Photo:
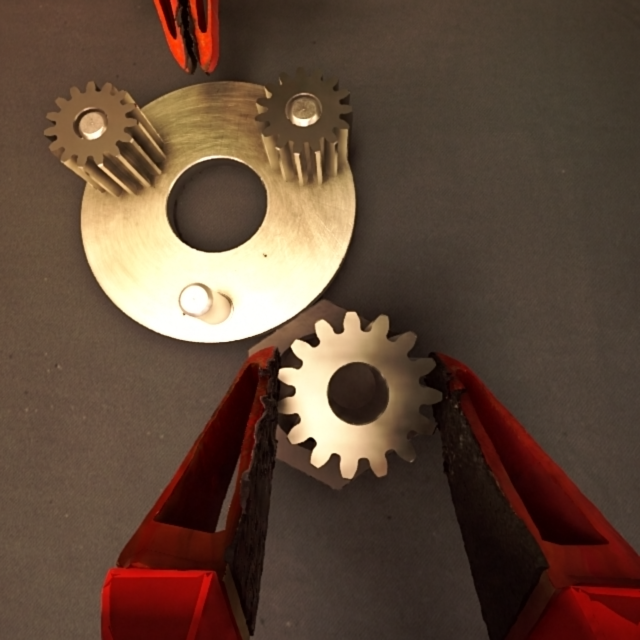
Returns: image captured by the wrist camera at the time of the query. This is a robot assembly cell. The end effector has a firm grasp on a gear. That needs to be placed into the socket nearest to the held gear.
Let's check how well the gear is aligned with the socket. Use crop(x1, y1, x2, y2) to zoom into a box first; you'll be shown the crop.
crop(210, 240, 540, 570)
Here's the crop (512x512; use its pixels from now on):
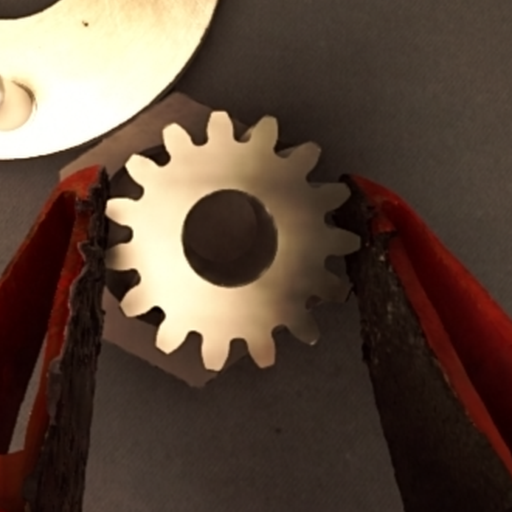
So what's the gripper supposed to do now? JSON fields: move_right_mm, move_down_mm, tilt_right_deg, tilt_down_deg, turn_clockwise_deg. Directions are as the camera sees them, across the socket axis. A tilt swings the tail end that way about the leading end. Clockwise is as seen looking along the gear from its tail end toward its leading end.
{"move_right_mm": -7.1, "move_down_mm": 2.6, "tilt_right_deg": 0, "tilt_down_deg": -3, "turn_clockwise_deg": 0}
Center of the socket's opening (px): (187, 234)
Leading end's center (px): (220, 224)
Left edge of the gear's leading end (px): (119, 224)
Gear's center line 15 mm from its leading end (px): (225, 231)
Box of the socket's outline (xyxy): [93, 139, 283, 332]
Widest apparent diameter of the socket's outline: 193 px
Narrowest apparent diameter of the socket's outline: 188 px
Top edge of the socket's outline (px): (186, 139)
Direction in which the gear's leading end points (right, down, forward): [0.04, 0.10, 0.99]
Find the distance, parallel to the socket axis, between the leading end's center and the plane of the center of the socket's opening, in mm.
Can't tell exactly when looking along the axis: about 1 to 14 mm. A side view would settle it.
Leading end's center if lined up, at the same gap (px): (186, 237)
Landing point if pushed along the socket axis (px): (217, 222)
